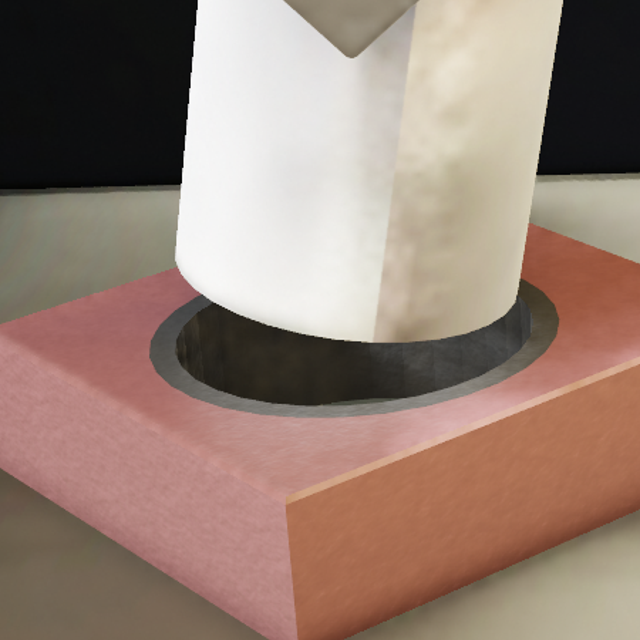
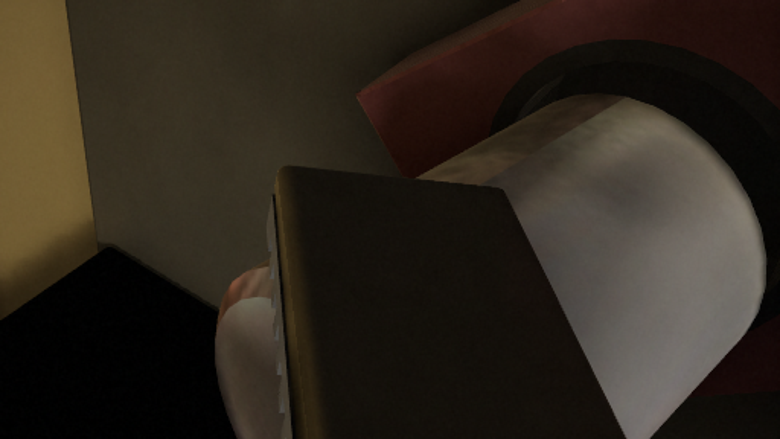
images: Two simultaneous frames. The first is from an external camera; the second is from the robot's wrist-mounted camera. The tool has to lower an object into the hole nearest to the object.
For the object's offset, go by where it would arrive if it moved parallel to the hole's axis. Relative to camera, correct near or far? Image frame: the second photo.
Near

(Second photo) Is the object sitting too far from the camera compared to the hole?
Yes

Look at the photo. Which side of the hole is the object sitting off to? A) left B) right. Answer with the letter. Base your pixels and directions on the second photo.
B

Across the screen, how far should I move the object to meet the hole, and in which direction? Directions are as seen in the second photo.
1 mm to the left

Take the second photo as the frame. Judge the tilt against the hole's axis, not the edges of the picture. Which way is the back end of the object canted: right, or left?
It's canted left.

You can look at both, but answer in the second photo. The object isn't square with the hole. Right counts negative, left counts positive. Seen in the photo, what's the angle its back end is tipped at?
11°
